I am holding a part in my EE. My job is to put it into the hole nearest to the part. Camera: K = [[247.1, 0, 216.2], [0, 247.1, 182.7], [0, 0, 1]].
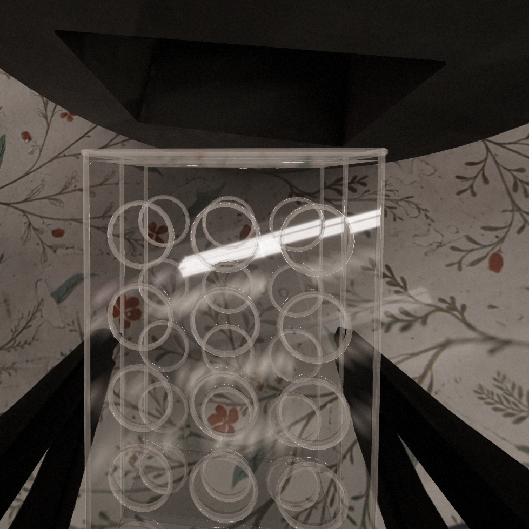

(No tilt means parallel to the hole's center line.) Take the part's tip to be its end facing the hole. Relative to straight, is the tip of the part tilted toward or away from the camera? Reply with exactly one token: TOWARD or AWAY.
TOWARD

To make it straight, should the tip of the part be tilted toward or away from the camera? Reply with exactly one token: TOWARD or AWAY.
AWAY

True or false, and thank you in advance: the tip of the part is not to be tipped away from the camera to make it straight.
False

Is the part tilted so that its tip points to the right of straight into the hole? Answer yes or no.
no

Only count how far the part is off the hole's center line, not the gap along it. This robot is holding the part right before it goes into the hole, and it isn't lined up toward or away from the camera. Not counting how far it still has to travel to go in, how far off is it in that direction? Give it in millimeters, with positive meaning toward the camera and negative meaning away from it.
-13.8 mm

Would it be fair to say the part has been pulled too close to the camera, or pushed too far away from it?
pushed
